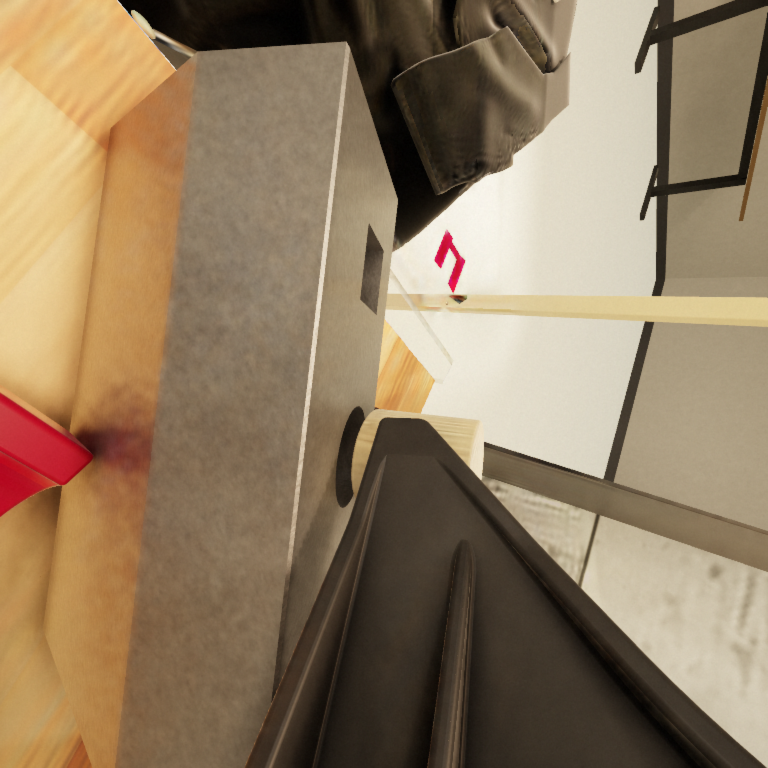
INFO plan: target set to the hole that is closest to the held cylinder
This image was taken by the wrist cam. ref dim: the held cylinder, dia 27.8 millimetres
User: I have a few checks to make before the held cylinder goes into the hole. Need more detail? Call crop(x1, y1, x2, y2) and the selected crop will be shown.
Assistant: crop(290, 350, 510, 570)
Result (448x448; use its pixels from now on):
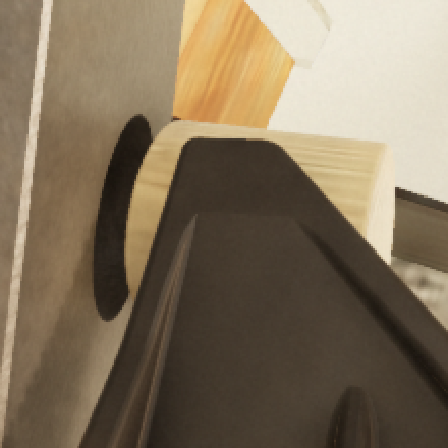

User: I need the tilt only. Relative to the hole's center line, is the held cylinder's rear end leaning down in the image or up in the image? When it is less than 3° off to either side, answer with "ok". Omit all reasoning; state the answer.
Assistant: ok

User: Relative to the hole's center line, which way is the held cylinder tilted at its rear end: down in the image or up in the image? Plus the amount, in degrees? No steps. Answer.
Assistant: 0.5° down

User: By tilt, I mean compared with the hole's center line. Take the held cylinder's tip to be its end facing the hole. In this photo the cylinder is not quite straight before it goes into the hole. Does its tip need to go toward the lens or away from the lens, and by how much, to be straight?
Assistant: Toward the lens, 10.3°

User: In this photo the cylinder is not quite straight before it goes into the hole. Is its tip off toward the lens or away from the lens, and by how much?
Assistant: Away from the lens, 10.3°
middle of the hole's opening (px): [126, 215]
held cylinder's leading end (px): [167, 217]
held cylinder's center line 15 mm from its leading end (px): [269, 234]
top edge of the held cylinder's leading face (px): [182, 121]
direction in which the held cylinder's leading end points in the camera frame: [-0.93, -0.08, 0.36]
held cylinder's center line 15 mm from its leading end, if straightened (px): [273, 233]
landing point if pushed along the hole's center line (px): [130, 212]
